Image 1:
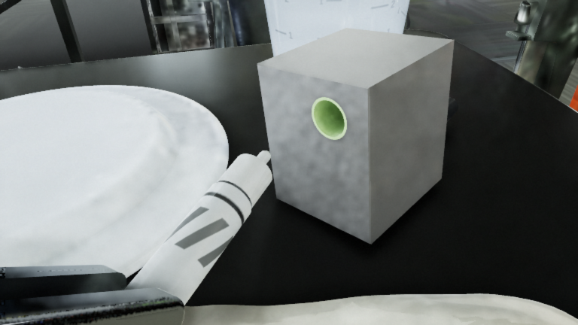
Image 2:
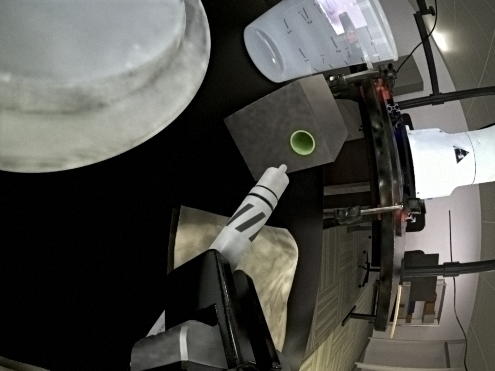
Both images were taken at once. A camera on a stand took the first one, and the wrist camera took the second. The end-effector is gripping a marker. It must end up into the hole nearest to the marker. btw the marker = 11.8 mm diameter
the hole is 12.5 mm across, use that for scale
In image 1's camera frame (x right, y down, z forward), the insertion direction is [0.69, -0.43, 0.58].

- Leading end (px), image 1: (267, 152)
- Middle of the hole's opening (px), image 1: (328, 118)
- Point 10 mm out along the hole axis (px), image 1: (307, 131)
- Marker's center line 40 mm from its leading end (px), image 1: (178, 267)
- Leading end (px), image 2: (285, 165)
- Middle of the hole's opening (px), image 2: (302, 142)
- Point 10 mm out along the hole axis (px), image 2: (295, 149)
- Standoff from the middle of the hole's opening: 28 mm
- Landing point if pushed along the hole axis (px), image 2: (305, 143)
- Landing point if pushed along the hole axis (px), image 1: (331, 115)

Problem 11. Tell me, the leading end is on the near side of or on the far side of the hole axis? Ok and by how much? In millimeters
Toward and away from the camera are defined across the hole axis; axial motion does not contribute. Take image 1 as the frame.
Near side, 2 mm

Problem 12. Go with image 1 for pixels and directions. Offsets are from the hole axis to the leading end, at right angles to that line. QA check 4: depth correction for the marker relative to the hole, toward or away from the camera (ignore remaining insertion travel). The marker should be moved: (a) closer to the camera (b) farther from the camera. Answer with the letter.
b

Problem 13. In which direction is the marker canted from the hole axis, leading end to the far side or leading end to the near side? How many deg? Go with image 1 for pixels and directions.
Far side, 5.6 degrees

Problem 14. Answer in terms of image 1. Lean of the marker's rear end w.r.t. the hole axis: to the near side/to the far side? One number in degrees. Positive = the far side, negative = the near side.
-5.6

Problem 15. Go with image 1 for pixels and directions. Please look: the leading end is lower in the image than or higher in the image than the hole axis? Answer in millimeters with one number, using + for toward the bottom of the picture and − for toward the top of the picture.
0

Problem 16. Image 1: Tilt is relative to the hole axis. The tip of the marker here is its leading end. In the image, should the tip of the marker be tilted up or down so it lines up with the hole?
down

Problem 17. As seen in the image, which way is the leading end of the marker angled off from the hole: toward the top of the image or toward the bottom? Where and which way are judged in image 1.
top

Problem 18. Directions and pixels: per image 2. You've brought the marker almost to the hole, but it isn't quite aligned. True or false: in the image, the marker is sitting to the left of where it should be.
False
